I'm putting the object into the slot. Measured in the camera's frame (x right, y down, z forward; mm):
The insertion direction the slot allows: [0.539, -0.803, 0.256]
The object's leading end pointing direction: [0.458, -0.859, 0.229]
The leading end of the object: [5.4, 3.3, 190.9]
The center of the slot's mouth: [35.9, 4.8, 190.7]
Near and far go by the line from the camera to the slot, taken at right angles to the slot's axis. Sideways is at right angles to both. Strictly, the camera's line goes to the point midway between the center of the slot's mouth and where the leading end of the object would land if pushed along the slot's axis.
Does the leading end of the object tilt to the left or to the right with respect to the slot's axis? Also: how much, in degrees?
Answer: Left, 5°

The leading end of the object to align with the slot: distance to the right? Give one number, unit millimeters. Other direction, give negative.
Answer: 26.4

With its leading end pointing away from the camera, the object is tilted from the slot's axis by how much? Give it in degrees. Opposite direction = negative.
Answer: -2
